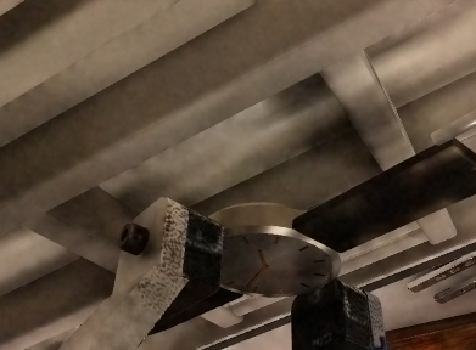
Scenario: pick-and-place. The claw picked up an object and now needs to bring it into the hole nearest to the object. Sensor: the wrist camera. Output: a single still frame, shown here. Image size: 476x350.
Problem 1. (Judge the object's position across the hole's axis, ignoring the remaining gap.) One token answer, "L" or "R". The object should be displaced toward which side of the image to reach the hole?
L

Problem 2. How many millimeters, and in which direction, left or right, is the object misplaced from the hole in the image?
7 mm, right

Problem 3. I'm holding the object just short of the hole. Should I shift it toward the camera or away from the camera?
I should shift it toward the camera.

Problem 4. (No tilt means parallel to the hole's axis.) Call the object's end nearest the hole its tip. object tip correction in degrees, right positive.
-15.0
